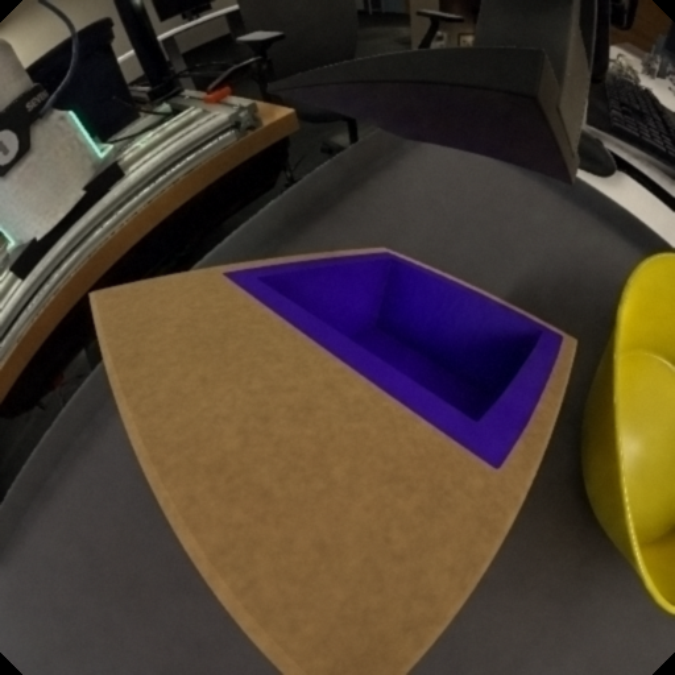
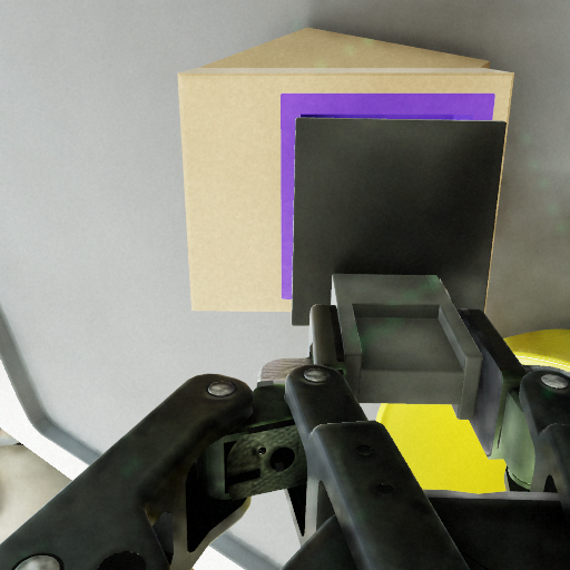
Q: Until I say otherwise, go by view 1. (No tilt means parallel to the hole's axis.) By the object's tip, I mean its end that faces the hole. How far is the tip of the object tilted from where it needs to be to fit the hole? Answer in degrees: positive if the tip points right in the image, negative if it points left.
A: -2°
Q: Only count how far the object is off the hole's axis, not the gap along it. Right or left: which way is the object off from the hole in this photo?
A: It's off to the left.
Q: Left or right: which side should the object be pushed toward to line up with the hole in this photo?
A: right
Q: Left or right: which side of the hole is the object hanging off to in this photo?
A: left
